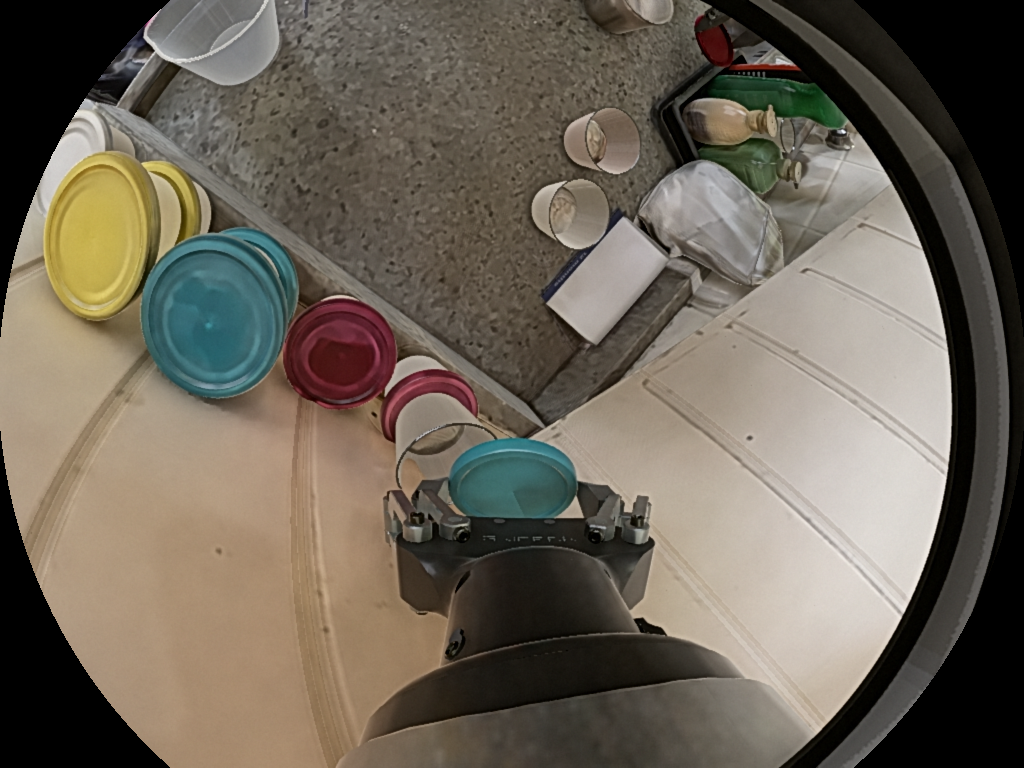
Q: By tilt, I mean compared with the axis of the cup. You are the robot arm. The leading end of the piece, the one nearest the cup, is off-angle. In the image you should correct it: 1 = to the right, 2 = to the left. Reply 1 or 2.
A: 2

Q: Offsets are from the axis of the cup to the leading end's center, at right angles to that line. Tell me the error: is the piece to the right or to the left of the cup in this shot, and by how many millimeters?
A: To the right, 31.1 millimeters

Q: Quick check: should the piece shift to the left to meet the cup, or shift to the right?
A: It should shift to the left.
